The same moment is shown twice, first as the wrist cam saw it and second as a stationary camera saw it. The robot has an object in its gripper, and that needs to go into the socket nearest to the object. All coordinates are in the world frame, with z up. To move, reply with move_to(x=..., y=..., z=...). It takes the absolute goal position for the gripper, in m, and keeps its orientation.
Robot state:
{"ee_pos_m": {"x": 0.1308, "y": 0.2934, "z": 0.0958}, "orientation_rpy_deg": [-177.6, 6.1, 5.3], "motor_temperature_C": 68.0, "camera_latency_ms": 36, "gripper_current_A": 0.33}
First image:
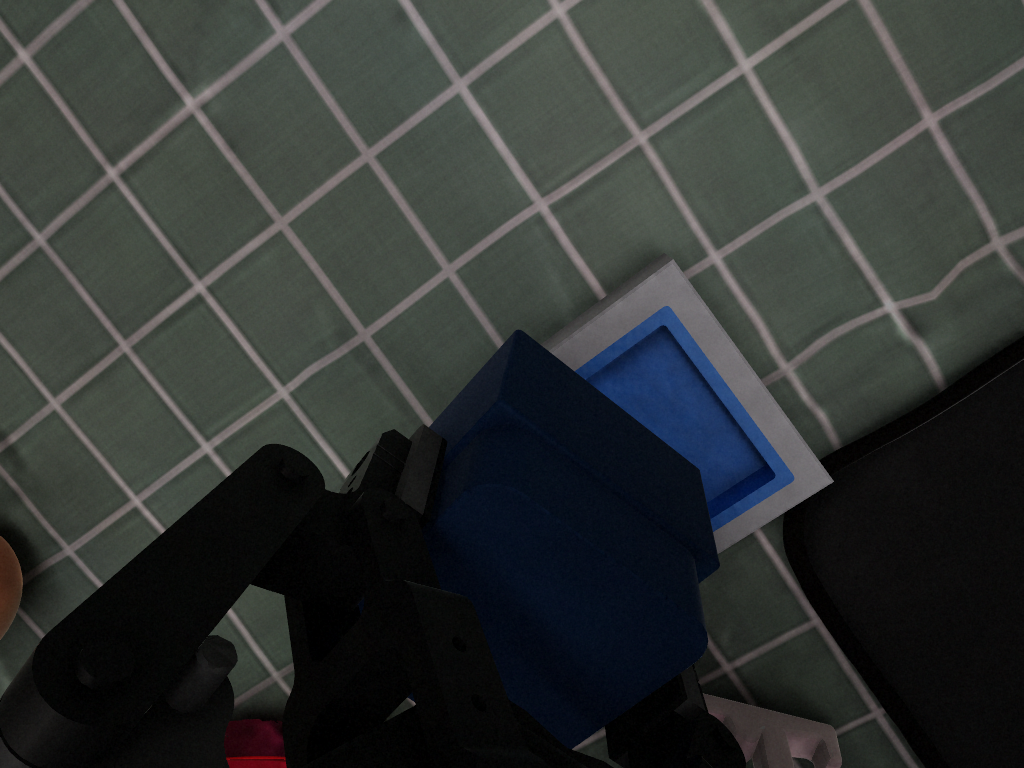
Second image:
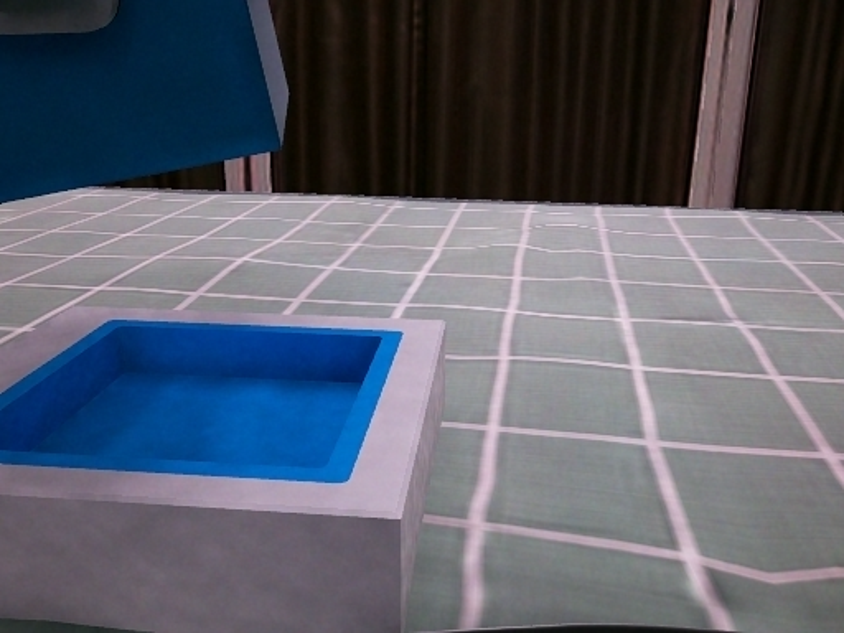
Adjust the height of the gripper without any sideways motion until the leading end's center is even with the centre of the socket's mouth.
move_to(x=0.1308, y=0.2934, z=0.0519)
